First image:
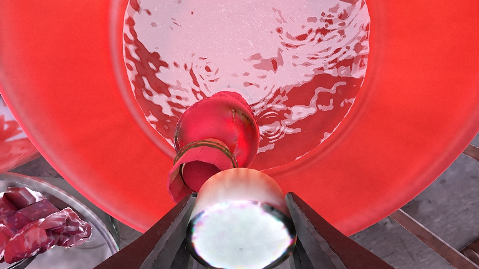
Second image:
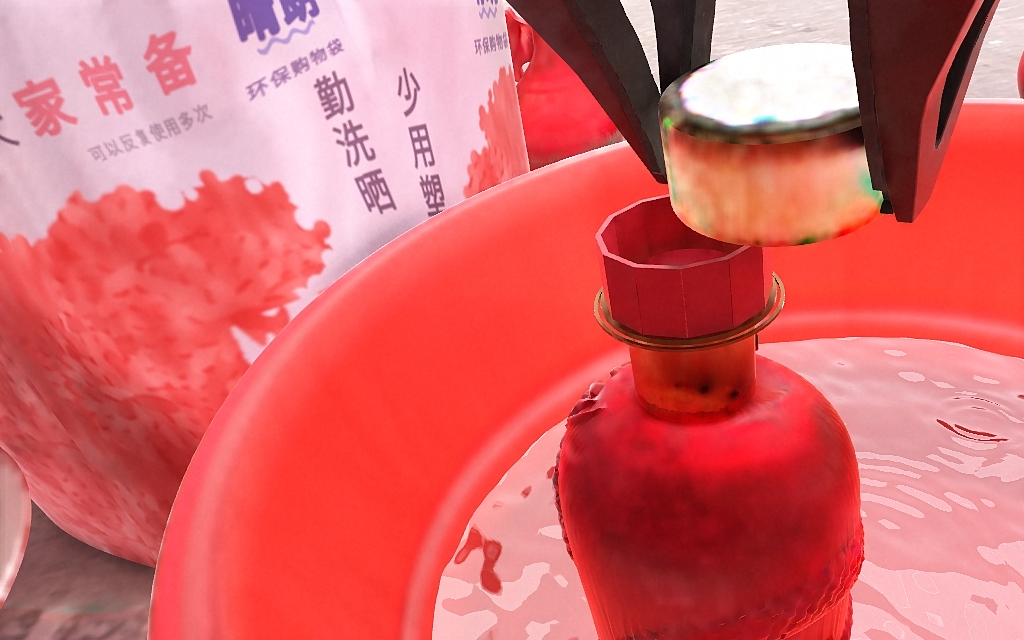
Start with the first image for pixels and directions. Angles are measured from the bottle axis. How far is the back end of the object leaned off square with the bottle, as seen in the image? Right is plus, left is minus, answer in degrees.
2.5°
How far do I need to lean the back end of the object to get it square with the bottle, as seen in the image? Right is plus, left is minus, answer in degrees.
-2.5°
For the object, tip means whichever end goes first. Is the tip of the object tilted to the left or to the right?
The tip is tilted to the left.
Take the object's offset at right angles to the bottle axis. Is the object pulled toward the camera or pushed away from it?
pulled
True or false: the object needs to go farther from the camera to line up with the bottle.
True
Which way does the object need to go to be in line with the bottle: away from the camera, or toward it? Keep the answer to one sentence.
It needs to go away from the camera.
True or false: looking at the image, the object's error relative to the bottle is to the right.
True
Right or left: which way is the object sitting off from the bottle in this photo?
right
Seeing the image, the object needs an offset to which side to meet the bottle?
The left
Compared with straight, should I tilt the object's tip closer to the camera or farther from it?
Farther from the camera.
